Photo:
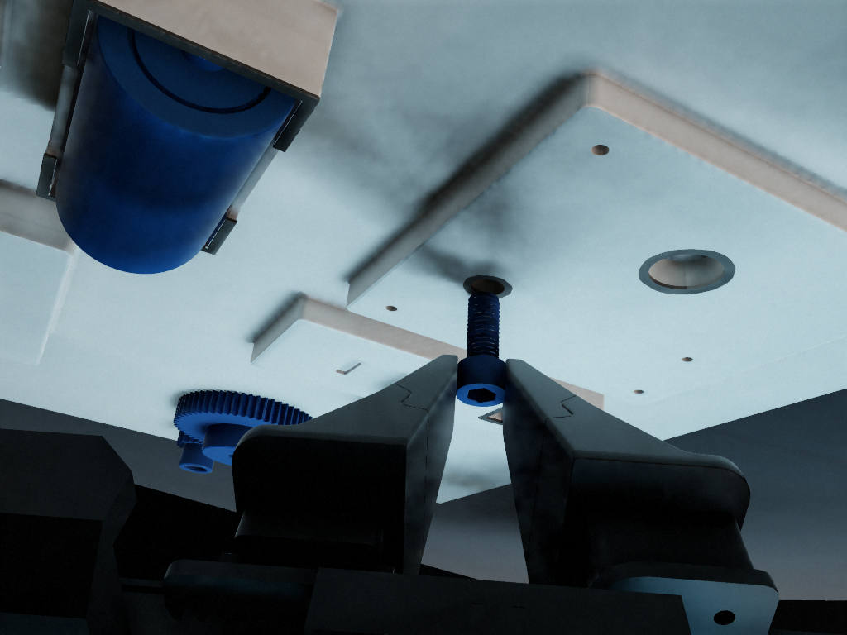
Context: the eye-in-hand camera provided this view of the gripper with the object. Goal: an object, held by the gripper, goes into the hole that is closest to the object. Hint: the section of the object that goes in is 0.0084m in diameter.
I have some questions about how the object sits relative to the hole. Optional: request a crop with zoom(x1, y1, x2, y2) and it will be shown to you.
zoom(420, 230, 590, 400)
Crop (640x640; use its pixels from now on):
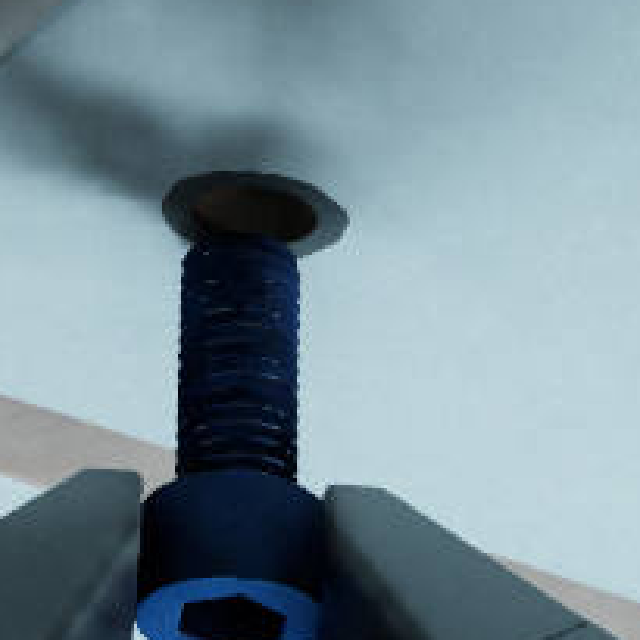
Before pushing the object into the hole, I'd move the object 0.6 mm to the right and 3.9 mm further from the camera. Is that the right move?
Not yet. That move goes the wrong way. Swing the object's tail end 3° to the left and 7° further from the camera, pivoting on its leading end. Move the object 0.6 mm to the right and 3.9 mm nearer to the camera. Then guide it straight in.
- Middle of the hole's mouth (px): (254, 216)
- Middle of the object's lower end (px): (241, 264)
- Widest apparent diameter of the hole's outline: 128 px
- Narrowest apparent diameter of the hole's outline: 59 px
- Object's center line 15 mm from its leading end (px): (235, 450)
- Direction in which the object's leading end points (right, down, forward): [0.06, -0.84, 0.53]
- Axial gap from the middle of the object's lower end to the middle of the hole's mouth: 1.8 mm
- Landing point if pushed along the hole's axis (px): (243, 241)
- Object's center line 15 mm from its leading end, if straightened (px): (222, 461)
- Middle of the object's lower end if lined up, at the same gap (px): (252, 240)
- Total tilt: 7°
